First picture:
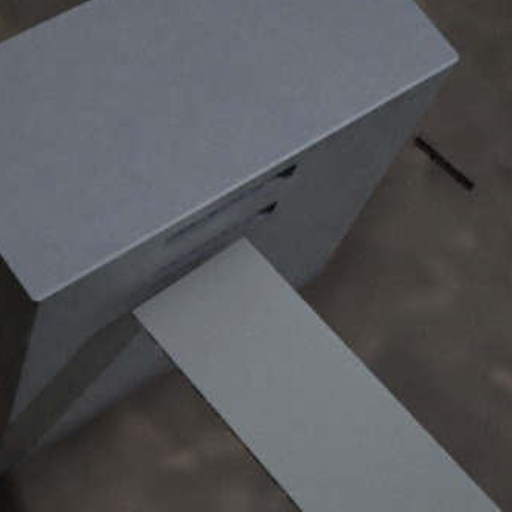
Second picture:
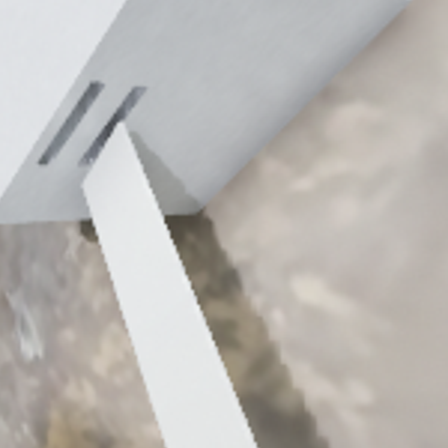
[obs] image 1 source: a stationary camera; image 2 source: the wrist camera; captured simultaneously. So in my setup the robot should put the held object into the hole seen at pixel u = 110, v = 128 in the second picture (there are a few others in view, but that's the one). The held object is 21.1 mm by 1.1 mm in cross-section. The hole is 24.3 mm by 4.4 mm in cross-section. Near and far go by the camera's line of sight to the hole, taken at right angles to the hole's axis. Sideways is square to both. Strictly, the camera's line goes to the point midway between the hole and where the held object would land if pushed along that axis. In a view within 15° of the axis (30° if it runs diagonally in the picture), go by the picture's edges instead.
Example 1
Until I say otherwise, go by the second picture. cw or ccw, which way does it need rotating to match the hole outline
cw

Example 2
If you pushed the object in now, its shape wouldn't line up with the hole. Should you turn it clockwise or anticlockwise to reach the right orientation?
Turn it clockwise.

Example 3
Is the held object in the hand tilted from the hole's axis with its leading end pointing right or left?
right

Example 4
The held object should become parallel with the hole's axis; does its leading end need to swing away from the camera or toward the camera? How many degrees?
toward, 12 degrees

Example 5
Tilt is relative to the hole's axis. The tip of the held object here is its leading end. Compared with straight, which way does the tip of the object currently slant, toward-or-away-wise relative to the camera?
Away from the camera

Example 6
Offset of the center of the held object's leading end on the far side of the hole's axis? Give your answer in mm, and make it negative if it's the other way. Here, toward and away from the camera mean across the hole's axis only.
3.9

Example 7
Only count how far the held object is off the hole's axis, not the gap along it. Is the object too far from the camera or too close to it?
Too far from the camera, by 3.9 mm.
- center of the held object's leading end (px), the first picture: x=188, y=275
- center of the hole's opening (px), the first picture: x=213, y=242
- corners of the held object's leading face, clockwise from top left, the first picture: x=131, y=311, x=242, y=236, x=242, y=240, x=132, y=315
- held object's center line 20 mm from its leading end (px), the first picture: x=270, y=366
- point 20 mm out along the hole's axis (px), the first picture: x=291, y=347
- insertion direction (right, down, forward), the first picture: [-0.59, -0.77, 0.24]
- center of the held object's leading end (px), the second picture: x=101, y=155
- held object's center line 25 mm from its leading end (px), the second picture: x=131, y=237
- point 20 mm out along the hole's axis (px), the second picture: x=156, y=193
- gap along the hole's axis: 2.2 mm
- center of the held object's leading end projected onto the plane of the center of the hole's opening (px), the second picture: x=96, y=148
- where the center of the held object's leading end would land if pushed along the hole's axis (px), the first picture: x=179, y=263

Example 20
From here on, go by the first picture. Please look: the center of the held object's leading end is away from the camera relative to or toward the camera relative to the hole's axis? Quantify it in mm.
toward, 2.2 mm

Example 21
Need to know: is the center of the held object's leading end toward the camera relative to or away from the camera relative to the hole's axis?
toward
